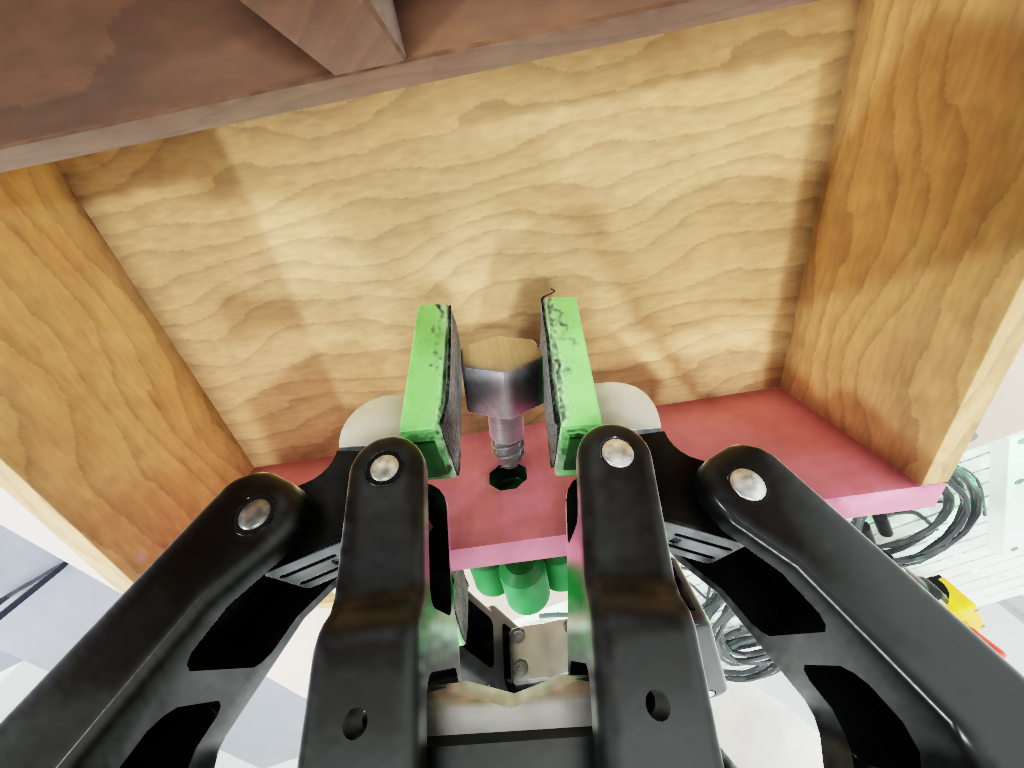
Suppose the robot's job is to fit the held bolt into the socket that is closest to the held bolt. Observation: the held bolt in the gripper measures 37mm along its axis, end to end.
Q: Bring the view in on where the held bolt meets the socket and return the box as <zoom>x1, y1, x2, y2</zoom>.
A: <zoom>410, 360, 590, 540</zoom>
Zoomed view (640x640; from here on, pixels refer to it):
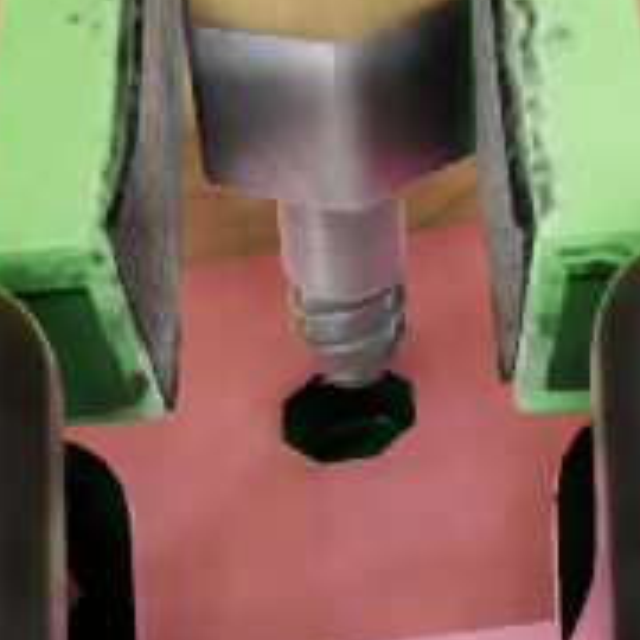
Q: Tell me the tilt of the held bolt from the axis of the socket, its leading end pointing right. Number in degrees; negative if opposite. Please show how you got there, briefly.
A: Leading end at (353, 369)
30 mm back along its center line: (329, 54)
If it were straight, that would be at (284, 56)
The difference has a component of 43.9 px right
At about 13.64 px/mm, that's 43.9 / 13.64 = 3.2 mm
Its tail end leans asin(3.2 / 30) = 6° that way, so its leading end points left
So: -6
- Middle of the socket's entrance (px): (346, 404)
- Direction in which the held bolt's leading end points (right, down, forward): [0.06, 0.87, 0.48]
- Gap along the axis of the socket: 2.4 mm
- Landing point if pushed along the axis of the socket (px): (357, 390)
